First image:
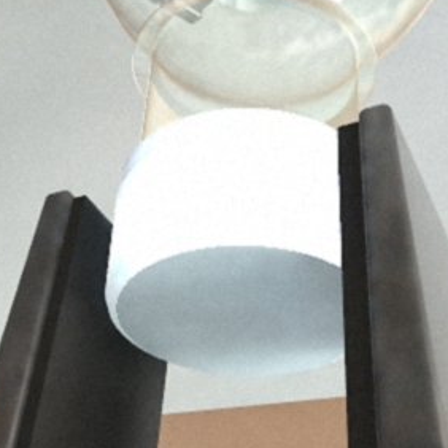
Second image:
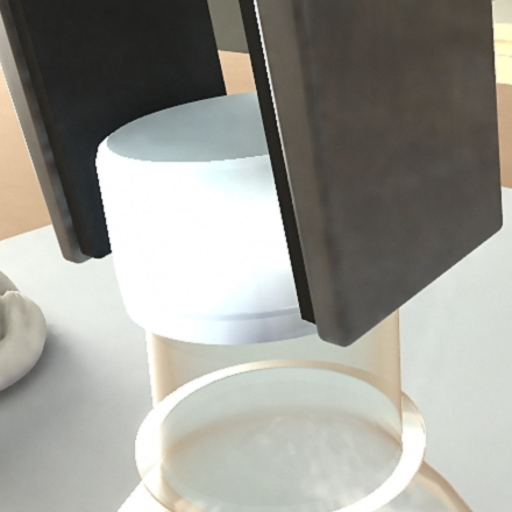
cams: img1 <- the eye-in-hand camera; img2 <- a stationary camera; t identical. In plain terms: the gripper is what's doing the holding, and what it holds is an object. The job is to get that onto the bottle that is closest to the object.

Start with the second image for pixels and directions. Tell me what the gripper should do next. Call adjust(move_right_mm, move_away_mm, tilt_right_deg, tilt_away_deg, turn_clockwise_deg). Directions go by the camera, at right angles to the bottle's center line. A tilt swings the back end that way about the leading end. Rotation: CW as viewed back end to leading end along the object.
adjust(0.0, -0.2, 4, 0, 0)
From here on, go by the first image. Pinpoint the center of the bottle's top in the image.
[248, 173]
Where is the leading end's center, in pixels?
[248, 193]
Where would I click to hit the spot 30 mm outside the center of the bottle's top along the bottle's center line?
[237, 364]
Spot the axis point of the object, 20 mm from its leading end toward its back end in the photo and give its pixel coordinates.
[245, 314]
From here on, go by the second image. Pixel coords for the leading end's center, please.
[269, 274]
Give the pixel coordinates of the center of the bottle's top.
[270, 300]
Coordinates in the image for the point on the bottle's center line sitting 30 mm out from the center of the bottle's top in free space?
[255, 70]
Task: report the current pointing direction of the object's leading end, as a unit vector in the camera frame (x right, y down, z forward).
[0.12, 0.94, 0.31]
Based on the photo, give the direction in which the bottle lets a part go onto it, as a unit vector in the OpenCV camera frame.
[0.06, 0.95, 0.32]
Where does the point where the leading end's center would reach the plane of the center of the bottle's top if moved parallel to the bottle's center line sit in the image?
[270, 299]
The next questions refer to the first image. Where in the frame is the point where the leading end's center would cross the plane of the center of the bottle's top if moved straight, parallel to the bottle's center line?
[249, 174]
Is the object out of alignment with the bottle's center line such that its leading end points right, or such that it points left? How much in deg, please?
Left, 2°
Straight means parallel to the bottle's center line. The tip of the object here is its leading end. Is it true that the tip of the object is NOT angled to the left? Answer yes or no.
no
